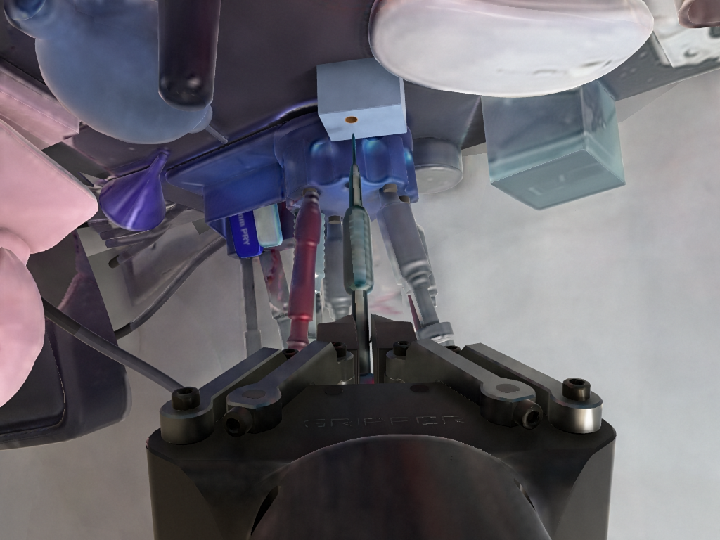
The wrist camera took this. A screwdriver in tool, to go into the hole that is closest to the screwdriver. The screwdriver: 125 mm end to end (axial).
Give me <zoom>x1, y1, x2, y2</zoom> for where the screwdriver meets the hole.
<zoom>300, 110, 410, 220</zoom>
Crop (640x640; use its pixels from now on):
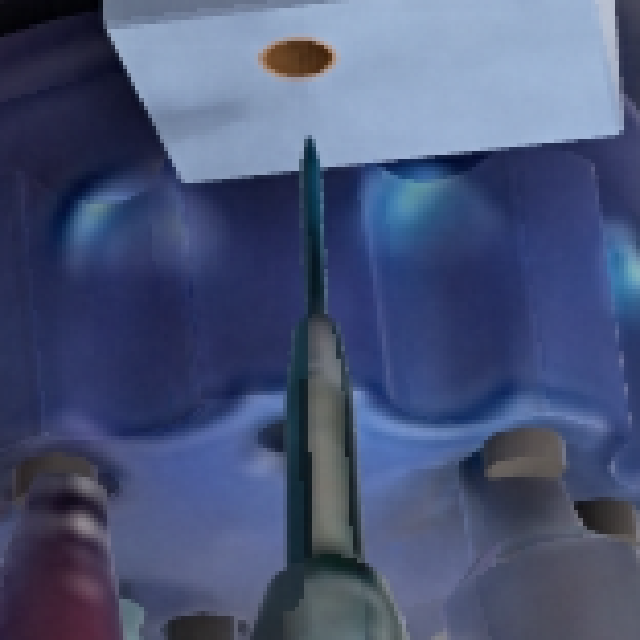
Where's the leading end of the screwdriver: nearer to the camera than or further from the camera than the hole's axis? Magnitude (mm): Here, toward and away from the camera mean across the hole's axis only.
further, 3.8 mm
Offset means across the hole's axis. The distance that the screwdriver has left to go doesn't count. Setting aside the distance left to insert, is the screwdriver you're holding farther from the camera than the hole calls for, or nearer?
Farther
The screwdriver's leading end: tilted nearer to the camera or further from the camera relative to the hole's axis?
further
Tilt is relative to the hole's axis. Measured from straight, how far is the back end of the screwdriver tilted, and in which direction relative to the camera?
15°, toward the camera
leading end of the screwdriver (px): (309, 138)
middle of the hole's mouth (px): (298, 58)
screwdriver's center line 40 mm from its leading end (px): (328, 565)
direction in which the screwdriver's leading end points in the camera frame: [-0.04, -0.88, 0.48]
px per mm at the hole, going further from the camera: 6.3
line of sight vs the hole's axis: 62°
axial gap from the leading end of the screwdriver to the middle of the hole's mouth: 4.8 mm
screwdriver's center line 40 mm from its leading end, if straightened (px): (329, 628)
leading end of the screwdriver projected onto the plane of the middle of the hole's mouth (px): (307, 81)
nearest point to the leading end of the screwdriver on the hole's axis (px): (300, 116)
